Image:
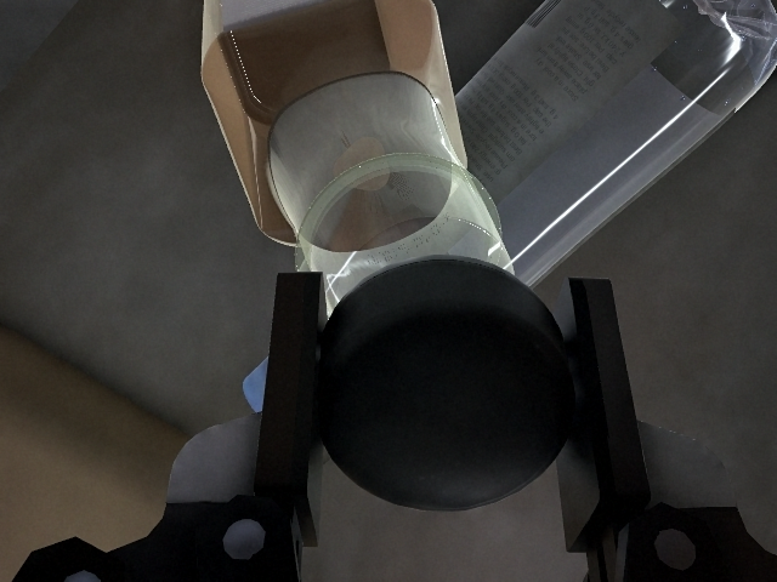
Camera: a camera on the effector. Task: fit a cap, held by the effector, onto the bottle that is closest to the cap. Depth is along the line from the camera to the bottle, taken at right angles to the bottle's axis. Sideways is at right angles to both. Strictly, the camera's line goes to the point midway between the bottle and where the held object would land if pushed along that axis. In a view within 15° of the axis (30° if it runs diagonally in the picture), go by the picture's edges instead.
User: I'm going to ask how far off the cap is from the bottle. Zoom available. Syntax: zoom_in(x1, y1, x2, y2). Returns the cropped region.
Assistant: zoom_in(170, 110, 610, 550)
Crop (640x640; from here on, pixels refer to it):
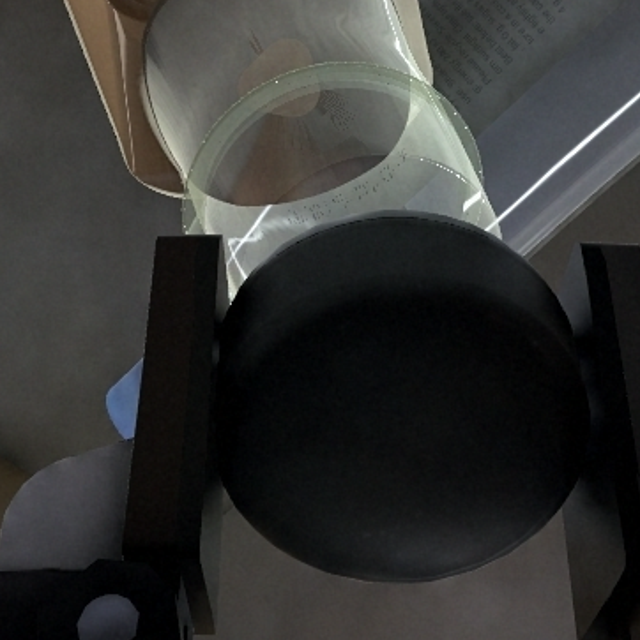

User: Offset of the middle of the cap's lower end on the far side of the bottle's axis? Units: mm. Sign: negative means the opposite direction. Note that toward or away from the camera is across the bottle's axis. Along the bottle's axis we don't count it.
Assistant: 8

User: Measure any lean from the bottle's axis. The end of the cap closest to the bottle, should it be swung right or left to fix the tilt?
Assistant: It should be swung left.

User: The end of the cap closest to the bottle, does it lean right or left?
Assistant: It leans right.

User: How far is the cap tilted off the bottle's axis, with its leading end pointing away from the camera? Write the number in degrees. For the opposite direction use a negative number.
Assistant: 7

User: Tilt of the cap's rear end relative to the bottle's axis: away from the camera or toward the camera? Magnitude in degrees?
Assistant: 7 degrees toward

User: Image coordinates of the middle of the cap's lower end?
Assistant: (391, 365)

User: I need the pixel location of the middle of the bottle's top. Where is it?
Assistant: (375, 279)

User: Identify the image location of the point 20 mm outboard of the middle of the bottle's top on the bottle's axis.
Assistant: (423, 383)

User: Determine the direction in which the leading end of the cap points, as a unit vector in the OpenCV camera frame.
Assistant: [0.00, -0.46, 0.89]

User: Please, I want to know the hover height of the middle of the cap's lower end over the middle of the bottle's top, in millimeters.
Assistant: 5

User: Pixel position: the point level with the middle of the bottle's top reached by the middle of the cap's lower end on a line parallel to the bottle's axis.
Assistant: (380, 339)
